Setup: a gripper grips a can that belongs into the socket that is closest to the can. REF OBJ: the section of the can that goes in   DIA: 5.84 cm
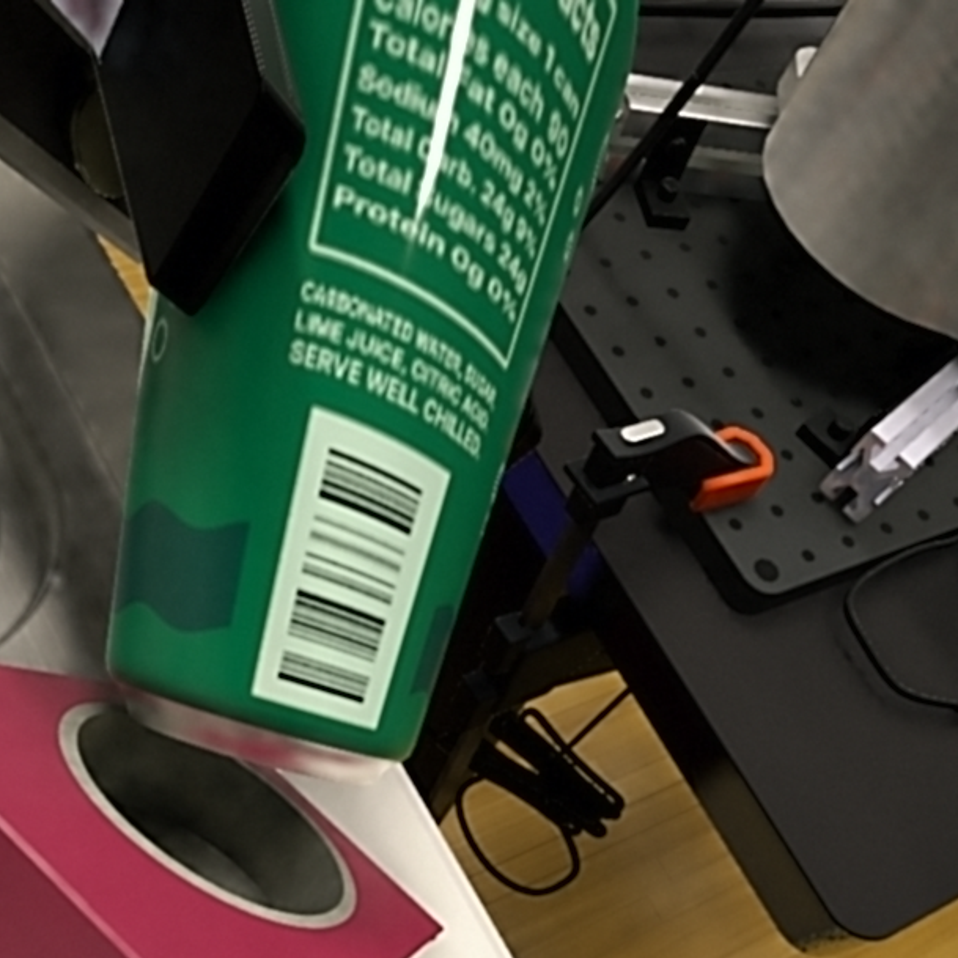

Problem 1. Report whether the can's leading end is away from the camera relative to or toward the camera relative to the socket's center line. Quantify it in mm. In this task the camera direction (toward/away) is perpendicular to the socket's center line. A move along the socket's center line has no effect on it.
toward, 0.3 mm
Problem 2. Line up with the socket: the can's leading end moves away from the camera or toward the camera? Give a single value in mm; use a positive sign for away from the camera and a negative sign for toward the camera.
0.3
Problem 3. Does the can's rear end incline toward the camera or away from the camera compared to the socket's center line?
away
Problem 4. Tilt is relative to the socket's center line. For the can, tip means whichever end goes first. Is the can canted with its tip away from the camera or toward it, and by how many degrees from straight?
Tip toward the camera, 11°
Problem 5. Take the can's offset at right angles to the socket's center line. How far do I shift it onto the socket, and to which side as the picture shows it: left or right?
0.9 mm to the right
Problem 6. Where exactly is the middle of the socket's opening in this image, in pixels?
(223, 810)
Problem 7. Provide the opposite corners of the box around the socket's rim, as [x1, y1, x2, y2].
[76, 712, 344, 915]
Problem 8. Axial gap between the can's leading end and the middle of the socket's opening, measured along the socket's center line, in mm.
14.1 mm
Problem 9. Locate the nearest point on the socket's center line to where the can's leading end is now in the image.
(259, 751)
